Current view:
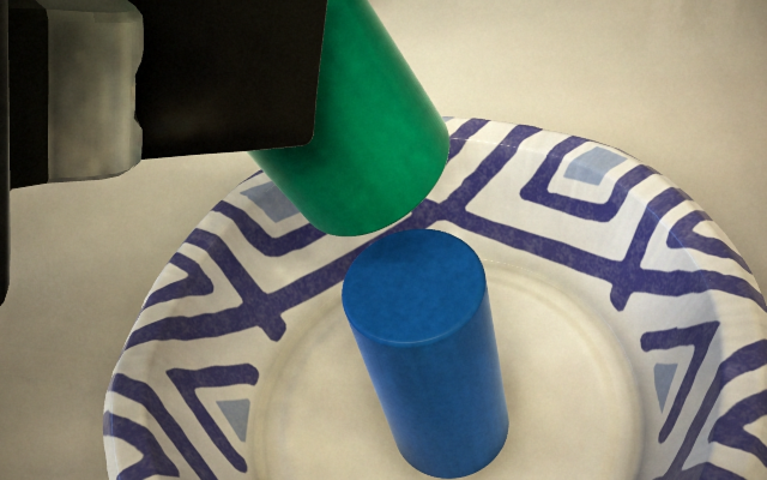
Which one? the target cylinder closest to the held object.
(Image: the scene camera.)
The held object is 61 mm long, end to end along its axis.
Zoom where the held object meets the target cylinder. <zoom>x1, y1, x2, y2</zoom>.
<zoom>210, 0, 680, 470</zoom>
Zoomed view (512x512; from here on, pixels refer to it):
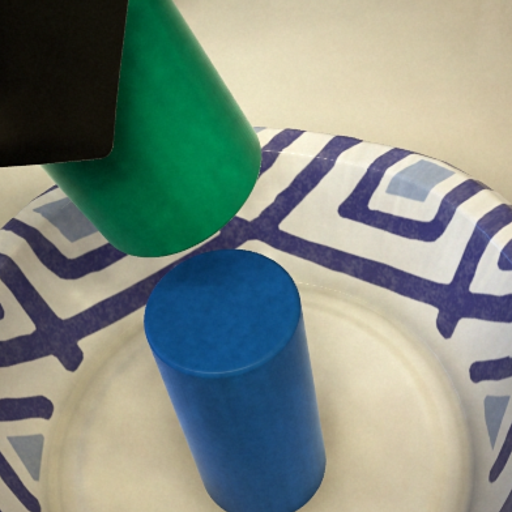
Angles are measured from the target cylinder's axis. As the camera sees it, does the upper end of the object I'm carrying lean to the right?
No
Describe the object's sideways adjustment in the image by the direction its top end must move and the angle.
Right, 17°
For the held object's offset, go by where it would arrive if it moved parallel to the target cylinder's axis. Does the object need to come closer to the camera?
No.
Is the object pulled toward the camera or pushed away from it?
pulled
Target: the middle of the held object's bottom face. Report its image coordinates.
(180, 185)
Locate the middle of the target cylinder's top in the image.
(220, 307)
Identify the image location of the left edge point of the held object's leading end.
(102, 225)
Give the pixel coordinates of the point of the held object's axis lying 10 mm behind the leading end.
(148, 143)
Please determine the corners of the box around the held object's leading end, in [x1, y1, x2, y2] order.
[102, 115, 264, 260]
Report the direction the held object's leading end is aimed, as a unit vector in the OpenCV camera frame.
[0.46, 0.55, 0.69]
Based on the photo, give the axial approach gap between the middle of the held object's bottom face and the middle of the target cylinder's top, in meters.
0.034
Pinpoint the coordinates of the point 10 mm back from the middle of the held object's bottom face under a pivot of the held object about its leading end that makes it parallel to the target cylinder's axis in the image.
(167, 137)
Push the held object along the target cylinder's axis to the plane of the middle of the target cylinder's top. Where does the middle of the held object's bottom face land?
(215, 314)
